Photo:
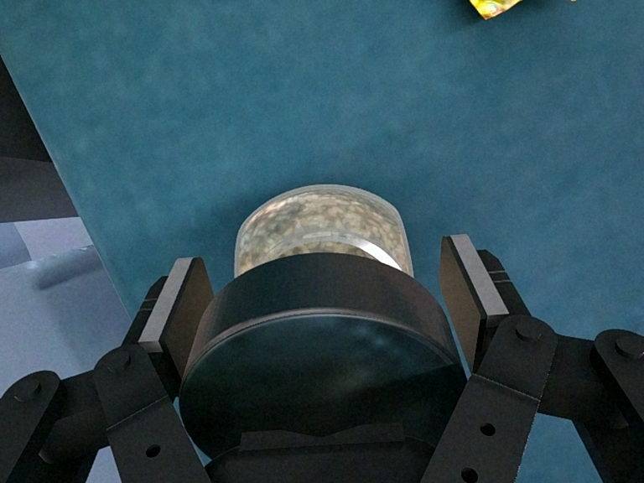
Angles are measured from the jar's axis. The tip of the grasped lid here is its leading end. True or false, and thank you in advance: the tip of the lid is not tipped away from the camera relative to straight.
True
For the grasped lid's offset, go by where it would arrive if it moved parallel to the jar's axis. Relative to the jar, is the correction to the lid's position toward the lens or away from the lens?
Away from the lens
